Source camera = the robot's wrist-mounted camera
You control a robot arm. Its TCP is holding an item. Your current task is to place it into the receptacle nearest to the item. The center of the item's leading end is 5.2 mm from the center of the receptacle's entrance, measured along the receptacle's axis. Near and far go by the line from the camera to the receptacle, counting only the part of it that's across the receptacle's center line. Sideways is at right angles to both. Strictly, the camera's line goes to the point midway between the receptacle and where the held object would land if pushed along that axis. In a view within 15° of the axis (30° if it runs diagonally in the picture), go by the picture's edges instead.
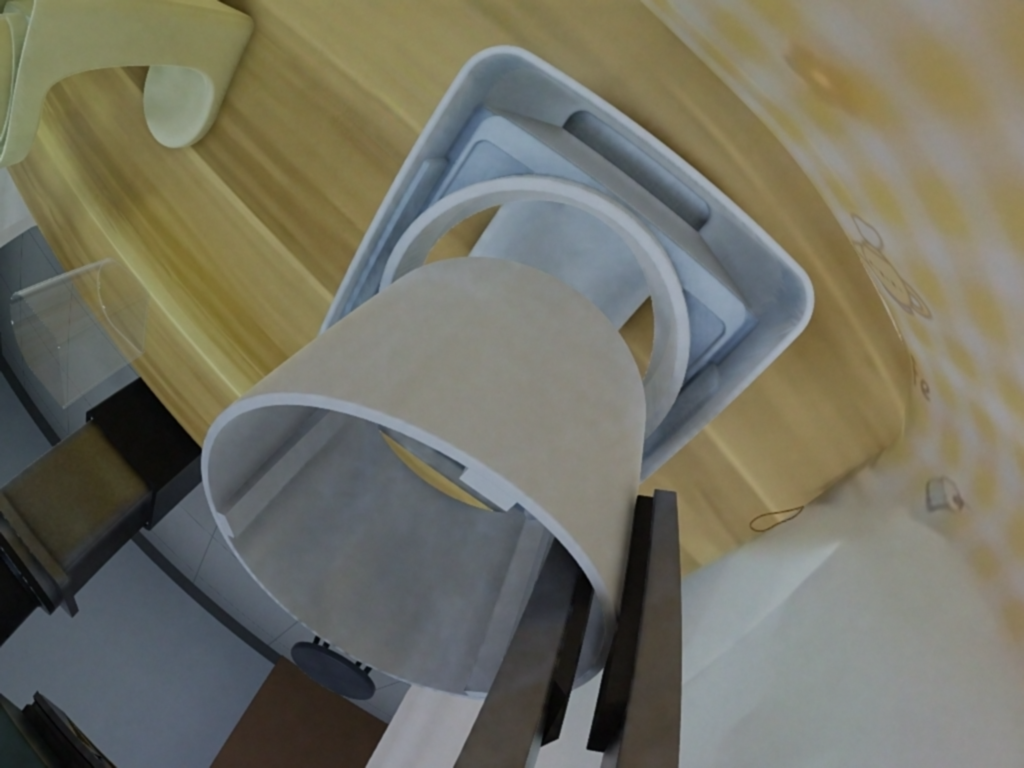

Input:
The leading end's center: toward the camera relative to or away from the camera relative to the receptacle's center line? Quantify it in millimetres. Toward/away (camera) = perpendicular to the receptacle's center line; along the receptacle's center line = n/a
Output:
Away, 21.8 mm
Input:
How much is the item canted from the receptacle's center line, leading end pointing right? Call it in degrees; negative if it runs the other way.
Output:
0.4
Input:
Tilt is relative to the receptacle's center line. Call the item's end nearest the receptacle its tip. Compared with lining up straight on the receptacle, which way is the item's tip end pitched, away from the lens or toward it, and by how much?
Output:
Toward the lens, 3.9°
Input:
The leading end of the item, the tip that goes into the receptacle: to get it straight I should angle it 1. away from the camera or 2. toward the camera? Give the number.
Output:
1
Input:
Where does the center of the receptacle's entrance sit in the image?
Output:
(530, 336)
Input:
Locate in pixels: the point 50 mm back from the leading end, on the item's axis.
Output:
(408, 544)
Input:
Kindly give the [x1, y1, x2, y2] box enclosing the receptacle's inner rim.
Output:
[307, 37, 823, 548]
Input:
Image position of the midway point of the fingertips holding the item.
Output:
(618, 532)
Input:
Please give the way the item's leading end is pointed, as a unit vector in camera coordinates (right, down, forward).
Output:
[0.27, -0.49, 0.82]
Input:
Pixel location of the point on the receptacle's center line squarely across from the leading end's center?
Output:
(526, 343)
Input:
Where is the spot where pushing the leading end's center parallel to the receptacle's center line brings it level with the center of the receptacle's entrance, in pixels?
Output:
(494, 398)
